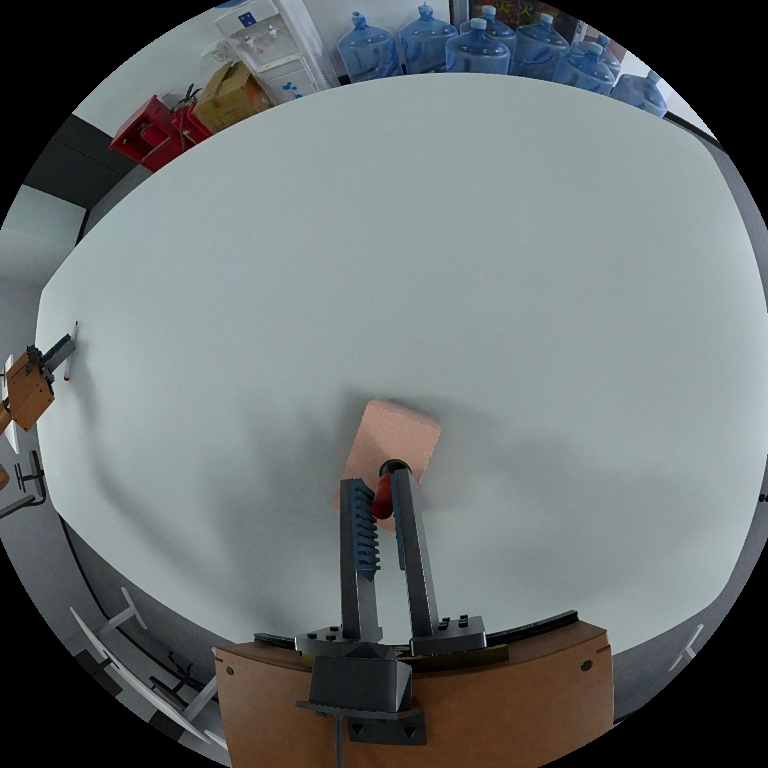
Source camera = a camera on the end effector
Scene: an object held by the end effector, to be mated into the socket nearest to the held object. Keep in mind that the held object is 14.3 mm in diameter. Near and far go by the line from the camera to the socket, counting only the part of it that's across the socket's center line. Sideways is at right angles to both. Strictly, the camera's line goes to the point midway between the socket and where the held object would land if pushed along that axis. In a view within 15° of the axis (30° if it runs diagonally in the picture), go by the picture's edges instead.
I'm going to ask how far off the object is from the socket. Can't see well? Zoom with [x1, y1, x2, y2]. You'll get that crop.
[360, 450, 460, 550]
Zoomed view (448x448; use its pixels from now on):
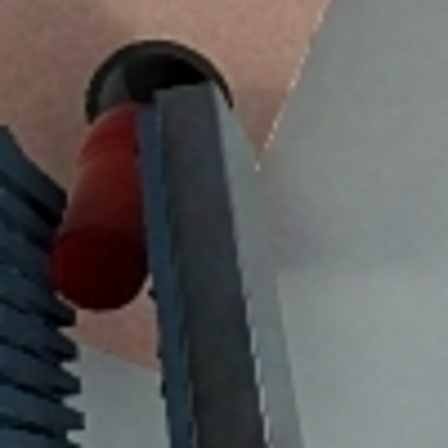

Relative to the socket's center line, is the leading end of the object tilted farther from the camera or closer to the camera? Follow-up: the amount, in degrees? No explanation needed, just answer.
closer, 0.3°

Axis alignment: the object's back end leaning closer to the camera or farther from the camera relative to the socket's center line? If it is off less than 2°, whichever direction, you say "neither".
neither

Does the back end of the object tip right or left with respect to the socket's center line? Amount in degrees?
right, 1.4°

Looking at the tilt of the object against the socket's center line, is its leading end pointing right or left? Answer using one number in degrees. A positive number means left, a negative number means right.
1.4

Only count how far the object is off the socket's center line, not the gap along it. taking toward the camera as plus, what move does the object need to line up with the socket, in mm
+3.6 mm

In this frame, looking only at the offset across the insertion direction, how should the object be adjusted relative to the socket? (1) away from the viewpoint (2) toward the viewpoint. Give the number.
2

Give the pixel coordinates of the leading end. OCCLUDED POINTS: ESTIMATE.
(139, 155)

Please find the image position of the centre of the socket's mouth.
(158, 110)

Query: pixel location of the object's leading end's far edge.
(118, 202)

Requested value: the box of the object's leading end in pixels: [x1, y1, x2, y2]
[82, 102, 196, 206]

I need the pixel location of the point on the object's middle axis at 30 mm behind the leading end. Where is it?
(99, 262)

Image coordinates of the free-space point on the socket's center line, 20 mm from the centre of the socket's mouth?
(134, 166)

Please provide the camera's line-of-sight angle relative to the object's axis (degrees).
23.4°

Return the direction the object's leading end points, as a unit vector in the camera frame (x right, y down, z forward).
[0.16, -0.03, 0.99]

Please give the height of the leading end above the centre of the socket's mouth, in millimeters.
8.0 mm

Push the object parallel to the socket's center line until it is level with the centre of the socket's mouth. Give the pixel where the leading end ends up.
(148, 133)

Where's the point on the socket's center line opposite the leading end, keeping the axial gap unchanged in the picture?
(149, 131)
